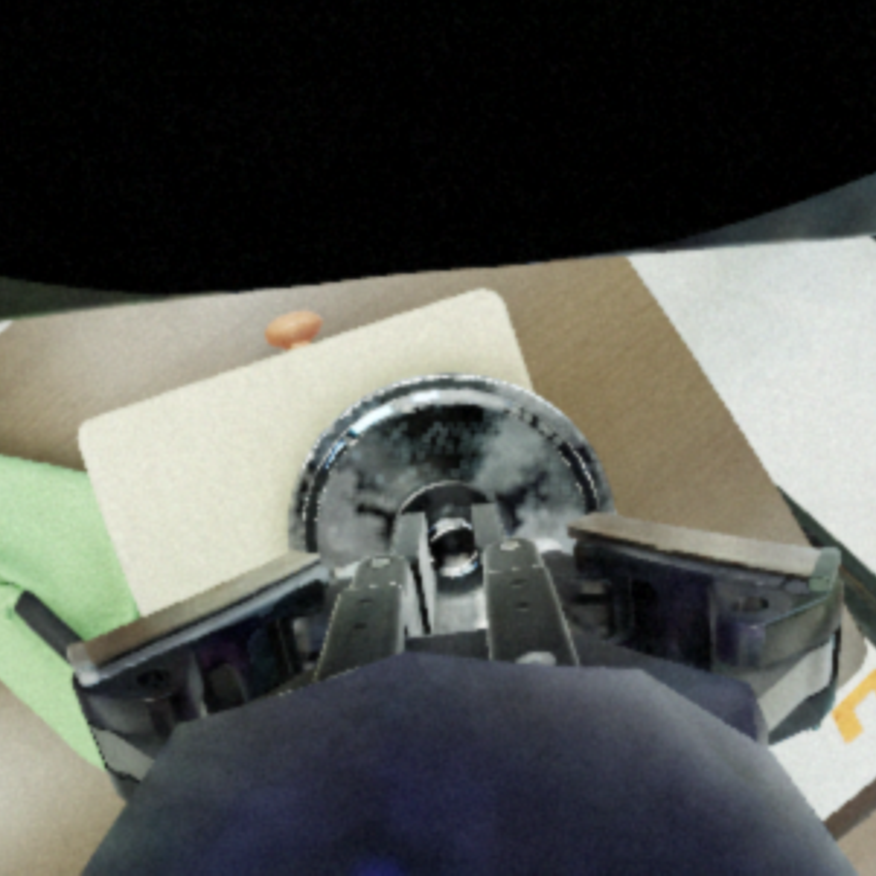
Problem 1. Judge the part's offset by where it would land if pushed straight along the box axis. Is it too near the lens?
Yes
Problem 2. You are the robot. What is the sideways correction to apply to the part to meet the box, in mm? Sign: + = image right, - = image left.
-28.0 mm
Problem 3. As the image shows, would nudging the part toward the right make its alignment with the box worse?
Yes
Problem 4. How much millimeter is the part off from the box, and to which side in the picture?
28.0 mm to the right
